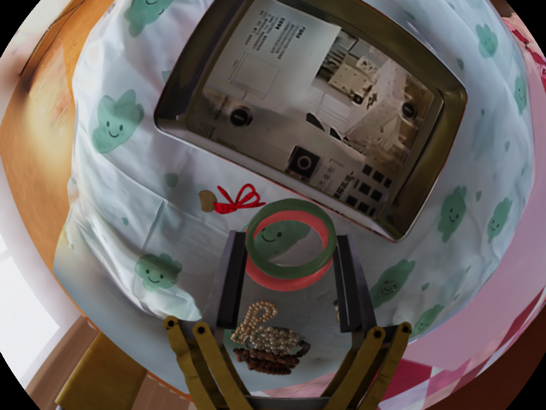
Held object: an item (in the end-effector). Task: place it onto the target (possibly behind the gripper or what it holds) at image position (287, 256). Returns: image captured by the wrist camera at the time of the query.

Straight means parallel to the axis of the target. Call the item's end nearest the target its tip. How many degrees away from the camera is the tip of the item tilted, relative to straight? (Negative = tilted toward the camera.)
-6.6°
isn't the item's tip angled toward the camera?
yes
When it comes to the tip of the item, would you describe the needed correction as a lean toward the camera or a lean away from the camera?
Away
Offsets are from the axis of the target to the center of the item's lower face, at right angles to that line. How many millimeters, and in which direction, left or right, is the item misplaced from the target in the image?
4.6 mm, right
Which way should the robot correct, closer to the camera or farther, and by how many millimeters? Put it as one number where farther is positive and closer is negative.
+21.6 mm
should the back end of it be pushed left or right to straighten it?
right
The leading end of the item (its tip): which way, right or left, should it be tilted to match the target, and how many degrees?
Left, 3.3°
